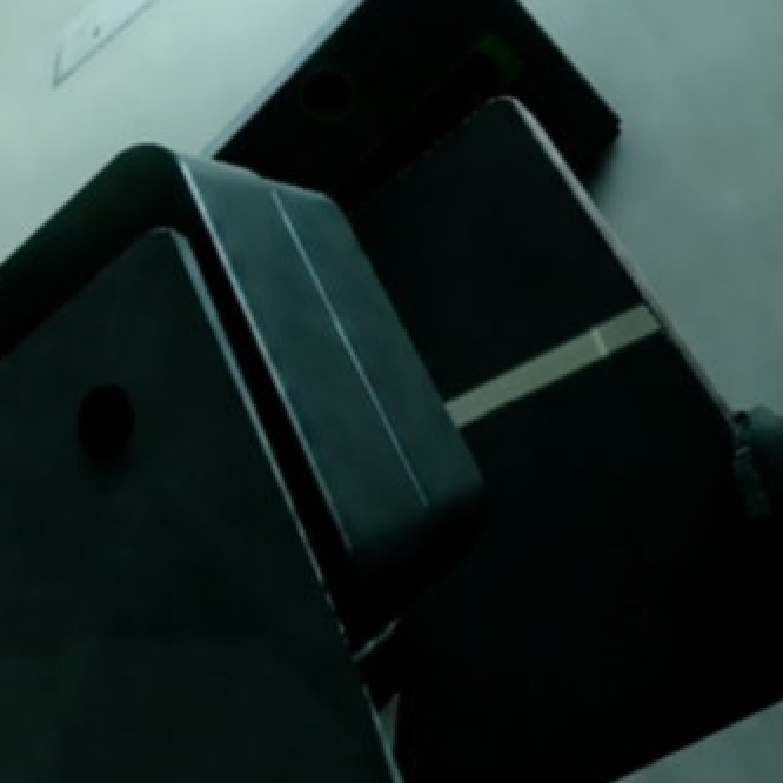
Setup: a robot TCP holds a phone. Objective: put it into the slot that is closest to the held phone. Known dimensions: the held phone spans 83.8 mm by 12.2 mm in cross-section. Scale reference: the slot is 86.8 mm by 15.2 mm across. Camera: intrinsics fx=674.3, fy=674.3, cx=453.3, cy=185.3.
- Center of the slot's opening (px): [397, 156]
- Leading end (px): [408, 179]
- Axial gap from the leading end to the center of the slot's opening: 18.4 mm
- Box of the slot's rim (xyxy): [290, 46, 507, 256]
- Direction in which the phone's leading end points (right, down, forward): [-0.35, -0.69, 0.63]
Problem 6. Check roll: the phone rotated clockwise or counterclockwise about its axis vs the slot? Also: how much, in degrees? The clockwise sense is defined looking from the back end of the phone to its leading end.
Clockwise, 1°
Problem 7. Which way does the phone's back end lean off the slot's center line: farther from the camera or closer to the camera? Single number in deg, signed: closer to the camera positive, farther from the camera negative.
-22
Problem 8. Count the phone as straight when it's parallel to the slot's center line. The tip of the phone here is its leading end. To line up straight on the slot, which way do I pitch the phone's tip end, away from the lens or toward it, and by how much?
Away from the lens, 22°
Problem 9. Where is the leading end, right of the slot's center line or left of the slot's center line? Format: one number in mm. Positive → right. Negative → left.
0.3
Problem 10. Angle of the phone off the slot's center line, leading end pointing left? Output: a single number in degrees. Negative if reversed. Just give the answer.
1
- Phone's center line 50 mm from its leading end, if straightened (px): [444, 266]
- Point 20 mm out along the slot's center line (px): [408, 181]
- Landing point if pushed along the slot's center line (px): [398, 156]
